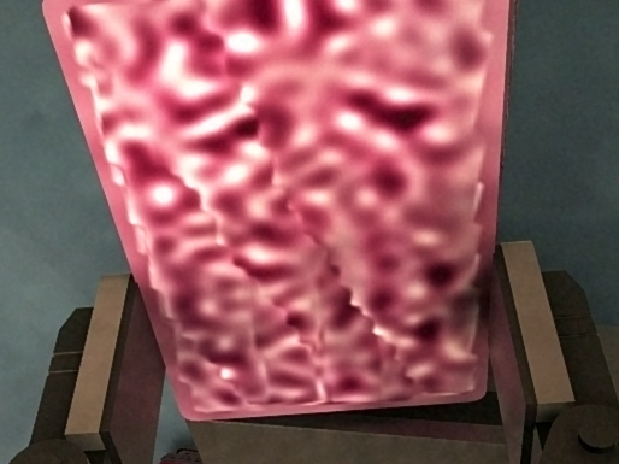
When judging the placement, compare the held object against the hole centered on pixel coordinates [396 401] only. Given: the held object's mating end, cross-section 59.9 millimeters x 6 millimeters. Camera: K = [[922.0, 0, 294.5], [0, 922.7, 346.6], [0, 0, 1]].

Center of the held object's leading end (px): (331, 400)
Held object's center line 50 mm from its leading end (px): (308, 203)
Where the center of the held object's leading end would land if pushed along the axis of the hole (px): (333, 408)

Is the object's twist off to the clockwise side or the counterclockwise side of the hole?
counterclockwise

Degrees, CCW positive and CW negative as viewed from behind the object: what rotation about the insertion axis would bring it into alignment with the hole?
-12°

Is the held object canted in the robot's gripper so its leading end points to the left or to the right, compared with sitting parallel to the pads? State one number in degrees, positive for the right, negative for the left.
-1

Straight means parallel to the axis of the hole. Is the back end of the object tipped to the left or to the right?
right

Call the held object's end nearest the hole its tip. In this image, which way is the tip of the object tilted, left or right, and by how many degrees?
Left, 3 degrees
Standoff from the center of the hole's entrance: 2.6 mm
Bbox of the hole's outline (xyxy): [243, 375, 559, 430]
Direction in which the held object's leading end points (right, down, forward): [0.10, 0.66, 0.74]
